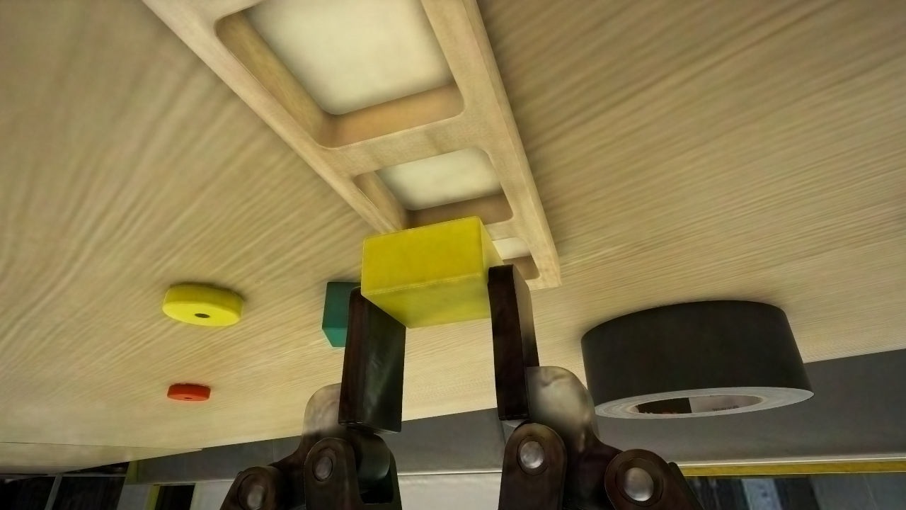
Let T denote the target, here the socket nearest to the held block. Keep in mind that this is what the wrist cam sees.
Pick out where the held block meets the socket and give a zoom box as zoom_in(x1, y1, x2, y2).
zoom_in(260, 90, 580, 410)
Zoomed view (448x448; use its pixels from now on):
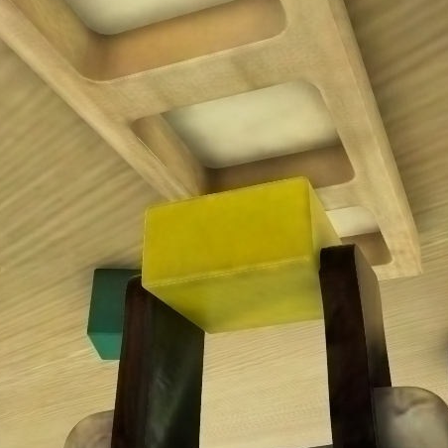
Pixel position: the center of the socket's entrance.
(250, 154)
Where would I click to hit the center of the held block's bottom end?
(250, 225)
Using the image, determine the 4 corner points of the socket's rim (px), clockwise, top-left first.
(123, 122), (313, 77), (358, 181), (204, 210)
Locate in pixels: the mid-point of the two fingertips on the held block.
(255, 273)
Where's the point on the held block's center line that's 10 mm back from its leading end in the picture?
(251, 271)
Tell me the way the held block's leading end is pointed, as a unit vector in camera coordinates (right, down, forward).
[-0.03, -0.89, 0.45]
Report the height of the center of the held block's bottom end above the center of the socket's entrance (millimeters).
18.3
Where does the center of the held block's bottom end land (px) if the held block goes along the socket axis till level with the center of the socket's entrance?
(251, 150)
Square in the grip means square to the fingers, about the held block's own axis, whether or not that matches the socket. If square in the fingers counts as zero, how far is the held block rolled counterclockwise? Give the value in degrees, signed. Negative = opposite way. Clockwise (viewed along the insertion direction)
-2
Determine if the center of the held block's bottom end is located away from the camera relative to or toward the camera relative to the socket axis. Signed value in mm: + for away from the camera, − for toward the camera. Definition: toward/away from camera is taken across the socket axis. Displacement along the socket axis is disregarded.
-1.6
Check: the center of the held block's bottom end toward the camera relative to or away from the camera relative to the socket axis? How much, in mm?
1.6 mm toward
